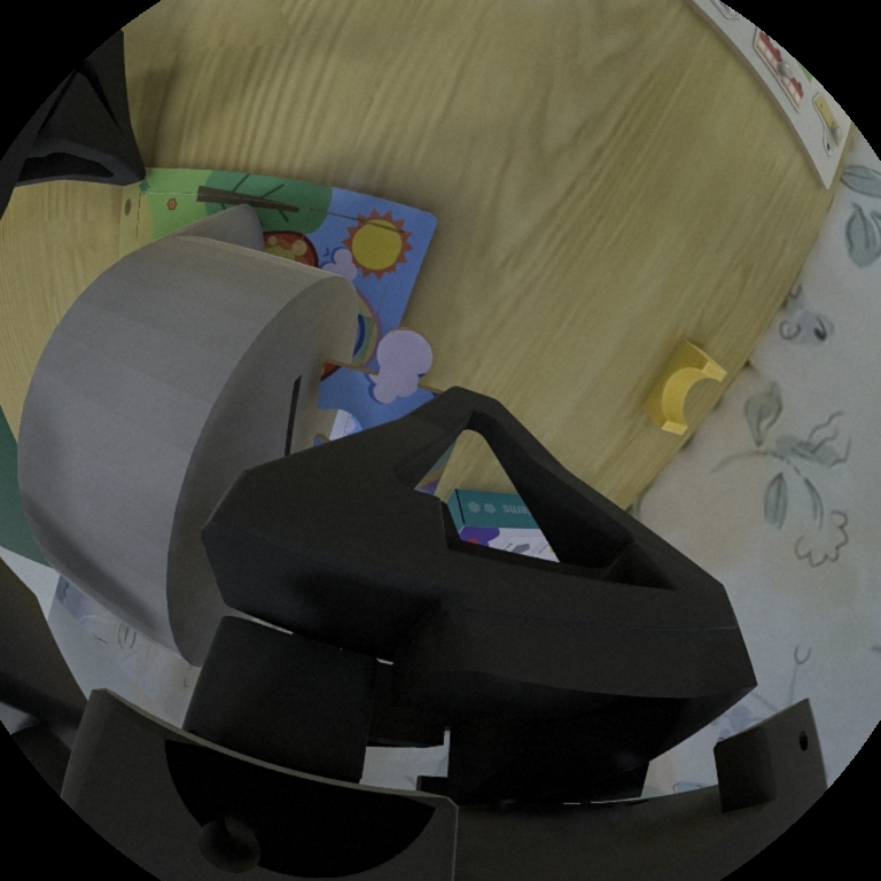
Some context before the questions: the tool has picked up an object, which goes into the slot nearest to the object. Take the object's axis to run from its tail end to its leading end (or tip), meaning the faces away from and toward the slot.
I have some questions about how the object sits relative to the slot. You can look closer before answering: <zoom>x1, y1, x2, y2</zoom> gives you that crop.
<zoom>70, 140, 570, 640</zoom>
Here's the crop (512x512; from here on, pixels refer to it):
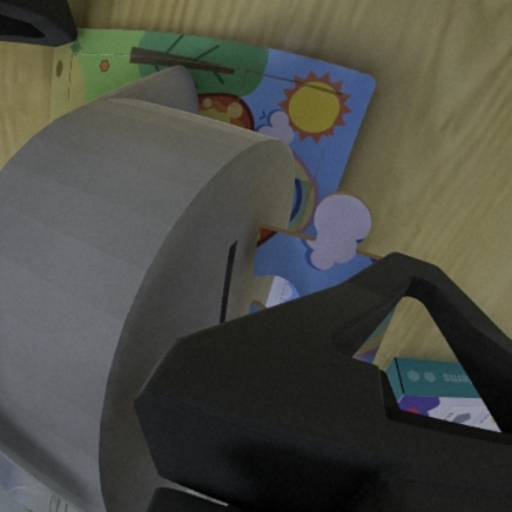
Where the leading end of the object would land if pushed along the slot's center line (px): (242, 283)
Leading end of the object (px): (252, 287)
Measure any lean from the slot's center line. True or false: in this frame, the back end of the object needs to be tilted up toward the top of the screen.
False
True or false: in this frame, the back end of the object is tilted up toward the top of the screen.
True
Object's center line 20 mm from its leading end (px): (316, 305)
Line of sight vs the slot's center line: 77°
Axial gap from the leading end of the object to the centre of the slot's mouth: 3.4 mm
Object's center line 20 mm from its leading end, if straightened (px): (314, 311)
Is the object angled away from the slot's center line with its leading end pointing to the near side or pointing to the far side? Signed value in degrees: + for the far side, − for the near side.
1
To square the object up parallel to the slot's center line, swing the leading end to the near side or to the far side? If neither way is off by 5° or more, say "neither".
neither
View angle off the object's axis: 78°
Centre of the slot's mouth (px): (219, 346)
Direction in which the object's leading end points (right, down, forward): [-0.95, -0.27, -0.13]
